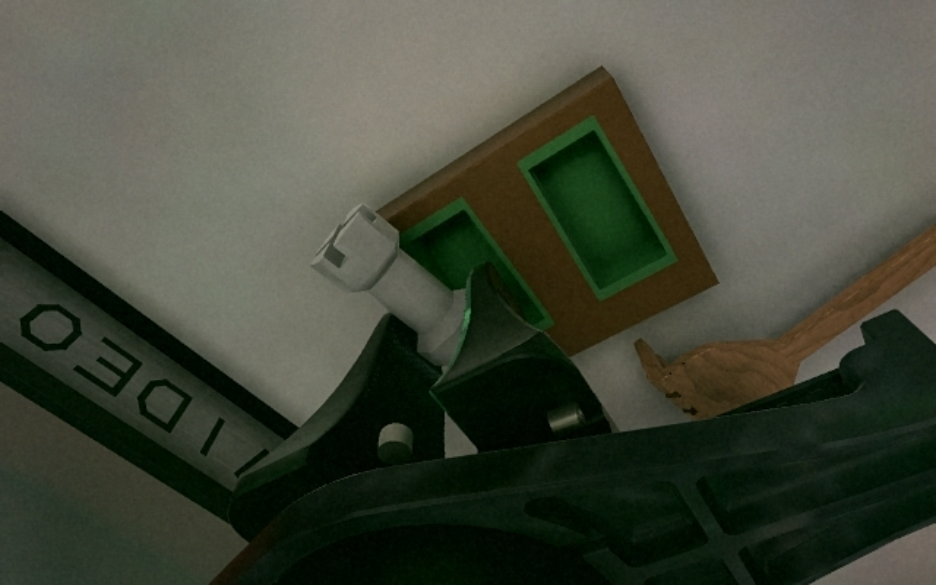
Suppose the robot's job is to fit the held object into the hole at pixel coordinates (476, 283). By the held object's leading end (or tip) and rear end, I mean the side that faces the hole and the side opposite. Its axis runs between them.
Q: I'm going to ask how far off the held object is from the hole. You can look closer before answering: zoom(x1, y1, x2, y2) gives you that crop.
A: zoom(80, 0, 630, 550)
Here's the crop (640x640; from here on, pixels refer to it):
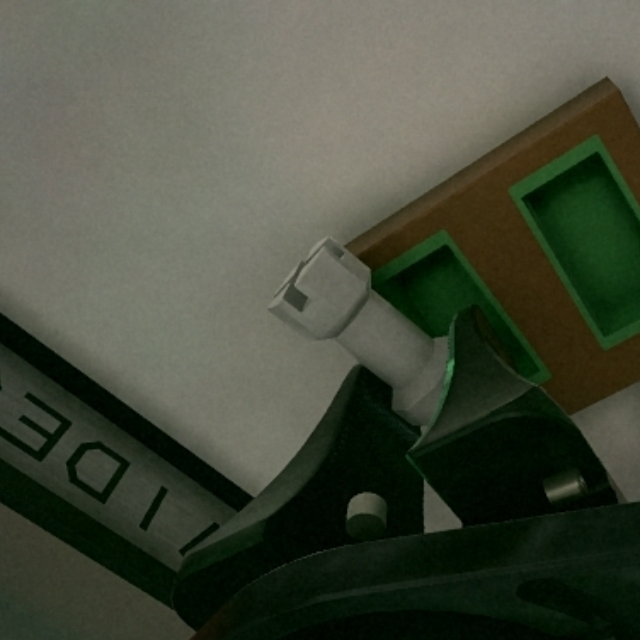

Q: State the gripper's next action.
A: Roll the held object 13 deg clockwise, as seen from its rear end. Shift the held object 22 mm right and 10 mm to the far side. Then push it straight in.

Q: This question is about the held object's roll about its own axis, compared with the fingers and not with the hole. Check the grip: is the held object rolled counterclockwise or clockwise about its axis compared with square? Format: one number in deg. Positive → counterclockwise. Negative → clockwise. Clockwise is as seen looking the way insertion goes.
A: 15

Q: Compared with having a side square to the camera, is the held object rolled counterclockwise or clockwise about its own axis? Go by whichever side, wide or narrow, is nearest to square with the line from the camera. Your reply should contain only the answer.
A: clockwise

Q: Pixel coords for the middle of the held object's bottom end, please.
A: (379, 311)

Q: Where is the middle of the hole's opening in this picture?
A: (461, 330)

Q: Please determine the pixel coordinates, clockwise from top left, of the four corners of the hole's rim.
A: (376, 286), (449, 241), (540, 371), (471, 407)

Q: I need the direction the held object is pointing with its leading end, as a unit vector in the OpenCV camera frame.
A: [0.01, -0.51, 0.86]

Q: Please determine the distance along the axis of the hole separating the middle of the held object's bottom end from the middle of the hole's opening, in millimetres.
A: 13 mm

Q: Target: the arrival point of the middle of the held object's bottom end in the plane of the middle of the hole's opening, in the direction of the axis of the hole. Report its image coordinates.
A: (384, 289)

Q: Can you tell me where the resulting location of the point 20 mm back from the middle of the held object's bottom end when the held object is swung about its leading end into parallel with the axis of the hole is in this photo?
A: (369, 352)
